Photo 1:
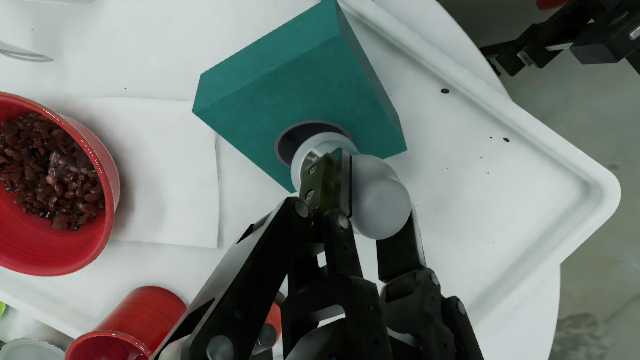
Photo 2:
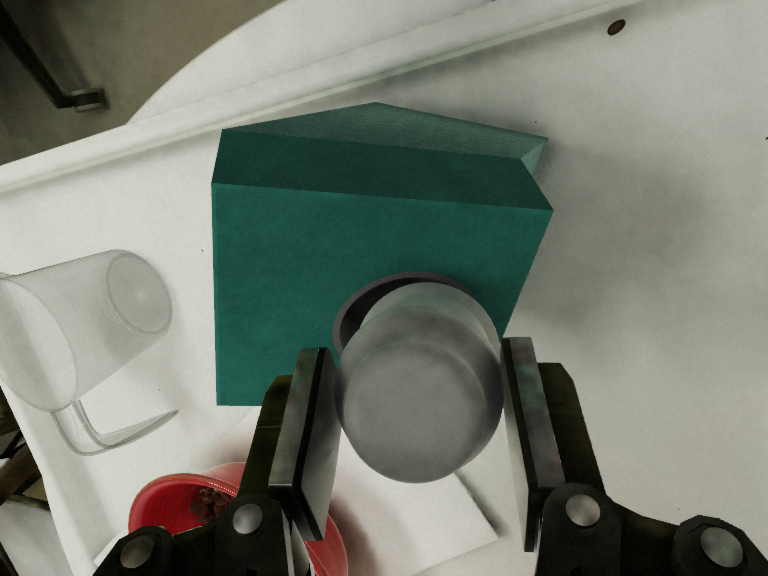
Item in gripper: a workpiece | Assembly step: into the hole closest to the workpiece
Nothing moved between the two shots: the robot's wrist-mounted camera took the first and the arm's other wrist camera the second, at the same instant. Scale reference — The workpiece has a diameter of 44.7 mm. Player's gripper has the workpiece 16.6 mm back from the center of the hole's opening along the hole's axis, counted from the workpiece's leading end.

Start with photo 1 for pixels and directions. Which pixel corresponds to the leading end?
x=325, y=168

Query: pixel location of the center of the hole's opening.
x=314, y=148

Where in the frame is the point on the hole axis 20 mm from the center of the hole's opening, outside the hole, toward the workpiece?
x=315, y=173

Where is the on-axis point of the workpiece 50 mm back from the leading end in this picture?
x=364, y=196

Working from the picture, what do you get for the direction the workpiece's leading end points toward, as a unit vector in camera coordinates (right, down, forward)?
[-0.36, -0.30, 0.88]

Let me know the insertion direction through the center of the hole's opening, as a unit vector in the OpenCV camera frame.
[-0.05, -0.81, 0.59]

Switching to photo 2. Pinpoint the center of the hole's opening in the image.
x=407, y=330

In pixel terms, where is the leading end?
x=427, y=353

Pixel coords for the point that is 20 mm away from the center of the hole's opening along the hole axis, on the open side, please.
x=416, y=374

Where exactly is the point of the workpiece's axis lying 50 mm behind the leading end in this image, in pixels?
x=417, y=392

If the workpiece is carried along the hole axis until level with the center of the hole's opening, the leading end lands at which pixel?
x=418, y=317

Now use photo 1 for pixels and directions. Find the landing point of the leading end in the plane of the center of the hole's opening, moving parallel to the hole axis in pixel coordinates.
x=324, y=147

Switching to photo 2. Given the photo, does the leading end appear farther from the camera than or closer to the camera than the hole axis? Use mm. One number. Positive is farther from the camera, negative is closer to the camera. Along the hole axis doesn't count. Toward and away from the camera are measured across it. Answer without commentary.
-5

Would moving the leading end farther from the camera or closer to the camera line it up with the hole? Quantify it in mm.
farther, 5 mm

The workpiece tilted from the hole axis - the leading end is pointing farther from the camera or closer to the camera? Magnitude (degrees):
farther, 38°

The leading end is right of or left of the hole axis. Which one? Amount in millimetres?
right, 5 mm

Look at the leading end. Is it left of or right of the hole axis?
right
